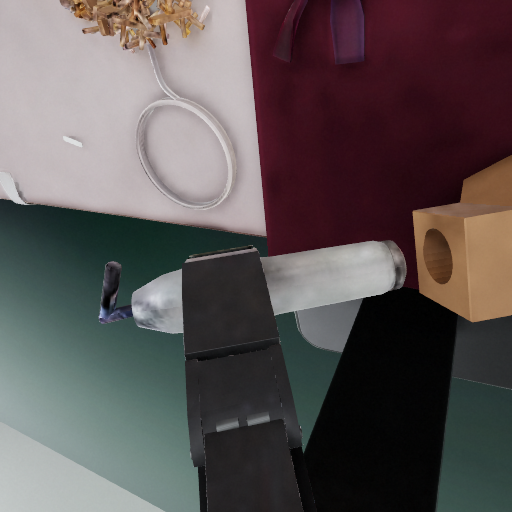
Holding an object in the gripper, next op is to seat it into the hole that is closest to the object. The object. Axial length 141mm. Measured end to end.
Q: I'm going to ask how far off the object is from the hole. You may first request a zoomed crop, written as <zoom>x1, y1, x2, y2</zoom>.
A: <zoom>232, 130, 512, 410</zoom>
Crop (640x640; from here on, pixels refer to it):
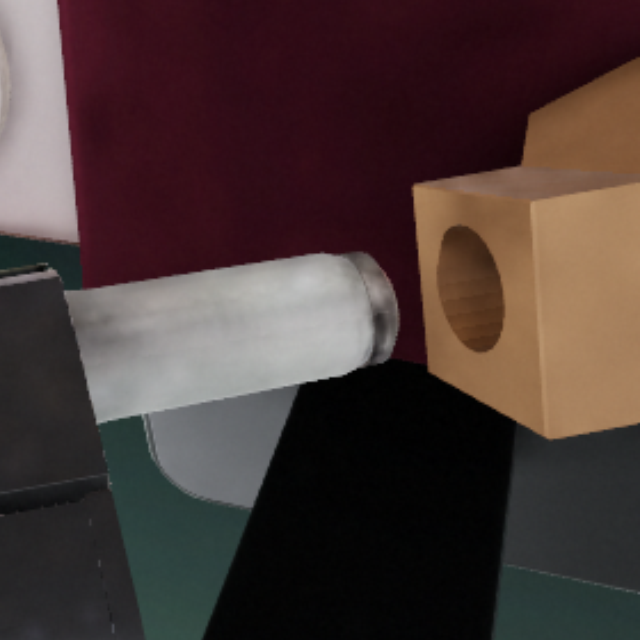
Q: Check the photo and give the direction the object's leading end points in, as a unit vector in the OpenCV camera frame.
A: [0.98, -0.17, 0.05]
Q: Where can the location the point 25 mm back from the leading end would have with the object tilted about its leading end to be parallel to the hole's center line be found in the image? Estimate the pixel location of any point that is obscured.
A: (262,326)
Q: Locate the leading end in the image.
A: (380,305)
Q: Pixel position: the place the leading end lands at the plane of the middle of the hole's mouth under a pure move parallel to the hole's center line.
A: (456,291)
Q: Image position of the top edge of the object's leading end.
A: (371,256)
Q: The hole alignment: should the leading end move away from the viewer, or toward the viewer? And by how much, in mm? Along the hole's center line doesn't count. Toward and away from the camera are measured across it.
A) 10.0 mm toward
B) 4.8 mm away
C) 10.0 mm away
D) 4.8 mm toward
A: D
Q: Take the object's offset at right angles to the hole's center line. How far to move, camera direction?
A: 4.8 mm toward the camera.
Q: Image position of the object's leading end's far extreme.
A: (362,308)
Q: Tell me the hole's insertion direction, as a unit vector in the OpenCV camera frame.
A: [0.98, -0.17, 0.04]
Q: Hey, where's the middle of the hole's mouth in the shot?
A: (467,288)
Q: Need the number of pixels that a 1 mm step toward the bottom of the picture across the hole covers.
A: 5.0
